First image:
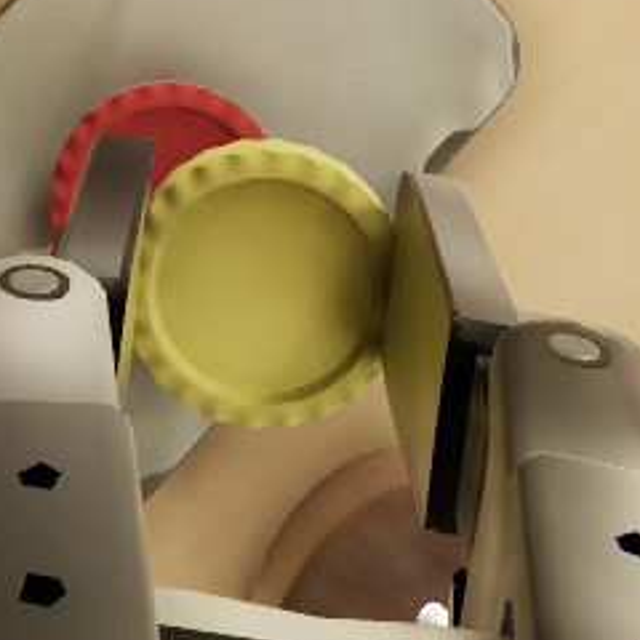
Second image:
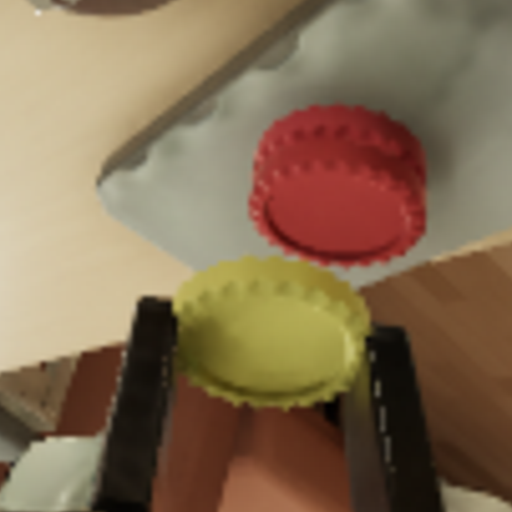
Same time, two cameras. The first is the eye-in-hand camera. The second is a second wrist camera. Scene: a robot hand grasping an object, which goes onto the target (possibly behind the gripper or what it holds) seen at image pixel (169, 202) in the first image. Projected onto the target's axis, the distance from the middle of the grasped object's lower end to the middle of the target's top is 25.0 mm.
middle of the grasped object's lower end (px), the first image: (262, 273)
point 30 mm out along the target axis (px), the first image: (190, 243)
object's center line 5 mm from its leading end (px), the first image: (264, 289)
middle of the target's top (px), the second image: (334, 220)
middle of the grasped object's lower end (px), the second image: (267, 321)
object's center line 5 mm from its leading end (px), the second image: (267, 346)
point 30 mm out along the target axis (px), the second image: (320, 370)
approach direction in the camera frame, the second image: [0.22, -0.73, 0.65]
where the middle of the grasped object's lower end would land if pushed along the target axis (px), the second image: (285, 200)
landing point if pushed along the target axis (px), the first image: (234, 235)

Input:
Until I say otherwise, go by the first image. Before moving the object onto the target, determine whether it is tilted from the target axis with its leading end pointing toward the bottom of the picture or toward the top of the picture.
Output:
up

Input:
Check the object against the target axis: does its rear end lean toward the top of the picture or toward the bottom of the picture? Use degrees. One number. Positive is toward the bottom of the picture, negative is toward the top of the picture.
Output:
8.7

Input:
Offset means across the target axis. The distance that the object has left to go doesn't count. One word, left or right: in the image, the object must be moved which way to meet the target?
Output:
left

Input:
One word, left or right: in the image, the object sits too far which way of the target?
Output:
right

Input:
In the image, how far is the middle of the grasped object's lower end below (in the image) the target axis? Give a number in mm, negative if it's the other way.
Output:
4.5

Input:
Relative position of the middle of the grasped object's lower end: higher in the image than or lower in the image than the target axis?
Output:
lower

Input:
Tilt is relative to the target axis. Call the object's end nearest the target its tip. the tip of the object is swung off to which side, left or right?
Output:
right

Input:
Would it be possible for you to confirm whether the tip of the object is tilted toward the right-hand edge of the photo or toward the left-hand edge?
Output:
It is tilted toward the right-hand edge.
